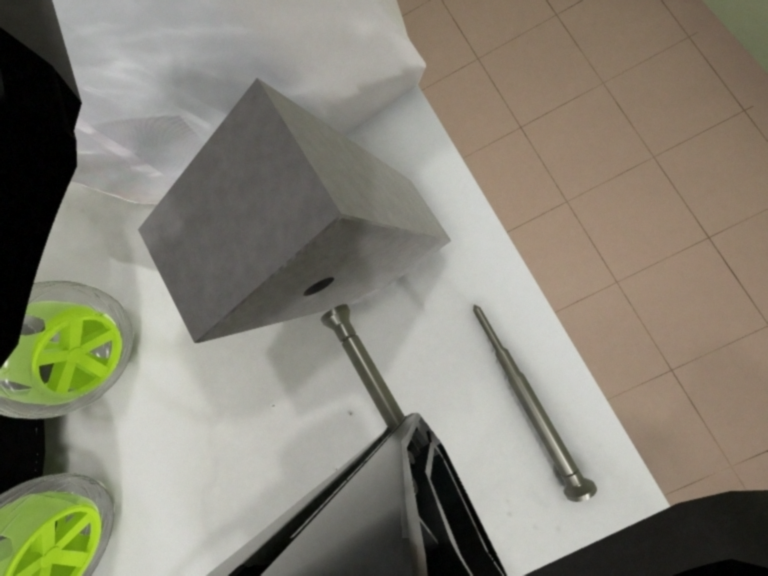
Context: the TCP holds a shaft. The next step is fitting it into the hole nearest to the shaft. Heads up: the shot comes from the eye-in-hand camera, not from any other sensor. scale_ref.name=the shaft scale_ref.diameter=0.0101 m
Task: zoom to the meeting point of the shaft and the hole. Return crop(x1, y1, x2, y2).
crop(250, 270, 430, 450)
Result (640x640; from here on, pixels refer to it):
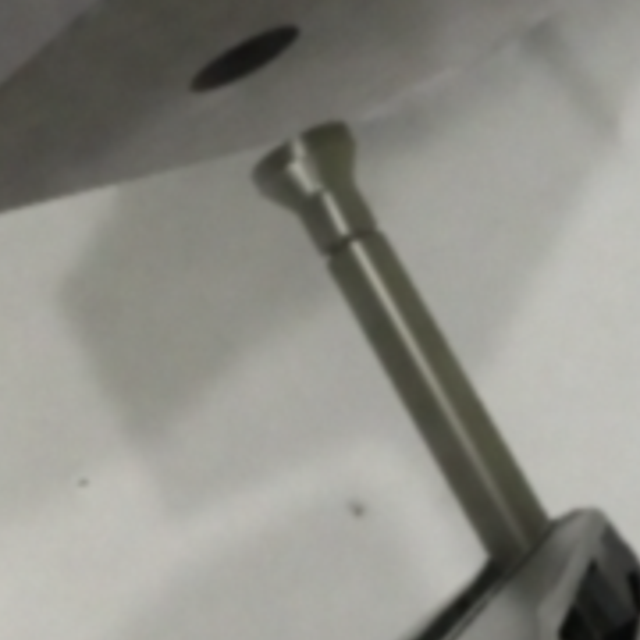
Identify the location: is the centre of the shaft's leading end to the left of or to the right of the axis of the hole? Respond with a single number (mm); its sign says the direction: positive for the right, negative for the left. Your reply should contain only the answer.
0
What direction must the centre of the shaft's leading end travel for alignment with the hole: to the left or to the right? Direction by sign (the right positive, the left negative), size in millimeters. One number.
0
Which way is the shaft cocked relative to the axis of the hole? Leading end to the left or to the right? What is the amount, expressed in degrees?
0°
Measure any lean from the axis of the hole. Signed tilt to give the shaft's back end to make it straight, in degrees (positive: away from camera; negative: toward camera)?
+8°
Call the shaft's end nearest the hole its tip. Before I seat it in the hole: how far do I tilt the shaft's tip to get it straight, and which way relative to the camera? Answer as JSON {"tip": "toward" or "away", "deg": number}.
{"tip": "toward", "deg": 8}
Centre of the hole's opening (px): (245, 59)
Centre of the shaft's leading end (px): (297, 148)
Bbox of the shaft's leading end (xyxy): [247, 116, 345, 178]
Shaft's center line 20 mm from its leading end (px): (404, 336)
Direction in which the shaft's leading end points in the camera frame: [-0.52, -0.81, 0.28]
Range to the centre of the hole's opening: 11.2 cm
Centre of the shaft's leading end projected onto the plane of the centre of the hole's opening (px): (245, 59)
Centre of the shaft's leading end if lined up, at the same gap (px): (296, 148)
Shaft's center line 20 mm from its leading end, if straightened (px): (407, 337)
